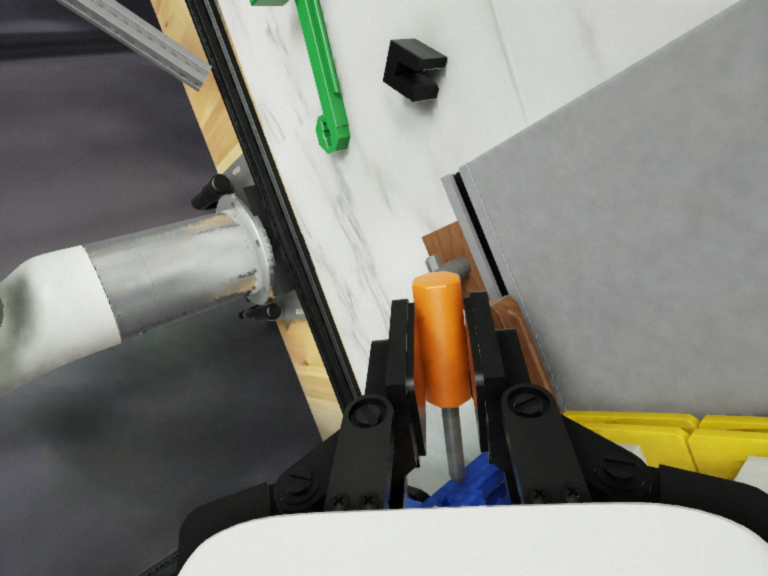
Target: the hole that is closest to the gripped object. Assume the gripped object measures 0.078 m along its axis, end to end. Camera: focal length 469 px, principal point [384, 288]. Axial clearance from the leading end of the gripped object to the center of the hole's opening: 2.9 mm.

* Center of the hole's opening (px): [448, 498]
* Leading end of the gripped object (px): [458, 482]
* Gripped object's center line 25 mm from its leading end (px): [451, 423]
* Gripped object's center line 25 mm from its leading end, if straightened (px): [432, 419]
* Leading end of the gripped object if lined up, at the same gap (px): [445, 491]
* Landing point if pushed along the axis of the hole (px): [461, 489]
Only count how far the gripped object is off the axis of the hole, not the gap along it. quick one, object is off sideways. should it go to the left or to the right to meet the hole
to the left
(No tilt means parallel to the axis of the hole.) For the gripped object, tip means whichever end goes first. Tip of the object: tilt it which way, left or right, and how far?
13° to the right
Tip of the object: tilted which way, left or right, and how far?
13° to the left
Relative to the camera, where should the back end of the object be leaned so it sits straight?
Away from the camera
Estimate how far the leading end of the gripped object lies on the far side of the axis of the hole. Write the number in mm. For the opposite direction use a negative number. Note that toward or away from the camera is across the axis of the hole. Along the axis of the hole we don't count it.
2.6
